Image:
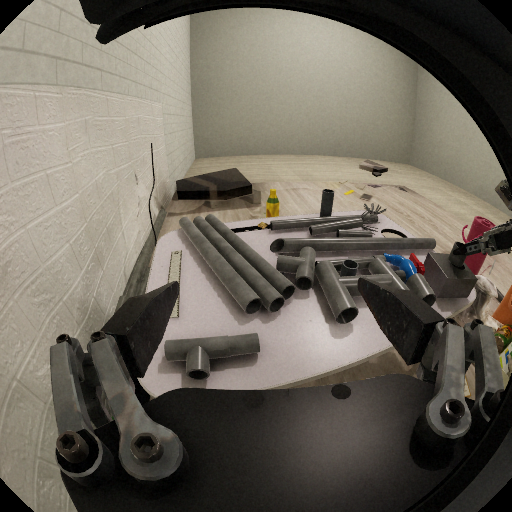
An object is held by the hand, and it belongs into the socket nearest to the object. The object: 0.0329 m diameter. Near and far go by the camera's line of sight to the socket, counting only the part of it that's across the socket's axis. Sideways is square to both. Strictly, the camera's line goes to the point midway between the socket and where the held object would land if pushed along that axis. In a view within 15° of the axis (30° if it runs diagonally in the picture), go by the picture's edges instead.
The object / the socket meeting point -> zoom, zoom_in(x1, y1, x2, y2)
zoom_in(412, 230, 512, 330)
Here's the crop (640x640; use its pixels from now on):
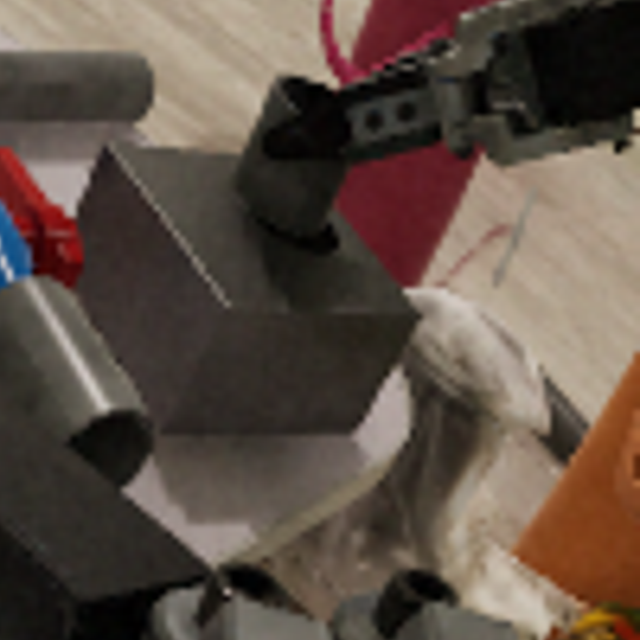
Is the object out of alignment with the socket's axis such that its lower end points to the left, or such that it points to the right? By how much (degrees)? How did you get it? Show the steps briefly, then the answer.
Lower end at (278,201)
10 mm back along its center line: (291,172)
If it were straight, that would be at (291,171)
The difference has a component of 0.5 px to the right
At about 3.2 px/mm, that's 0.5 / 3.2 = 0.2 mm
Its tail end leans asin(0.2 / 10) = 1° that way, so its lower end points to the left
=> left, 1°
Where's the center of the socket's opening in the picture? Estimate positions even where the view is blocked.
(293,219)
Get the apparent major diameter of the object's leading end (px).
105 px
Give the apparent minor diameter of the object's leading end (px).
45 px
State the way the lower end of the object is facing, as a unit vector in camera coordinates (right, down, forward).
[0.02, 0.82, 0.57]
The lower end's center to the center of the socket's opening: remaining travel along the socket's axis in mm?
2.7 mm
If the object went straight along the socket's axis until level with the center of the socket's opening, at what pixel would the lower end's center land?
(274,209)
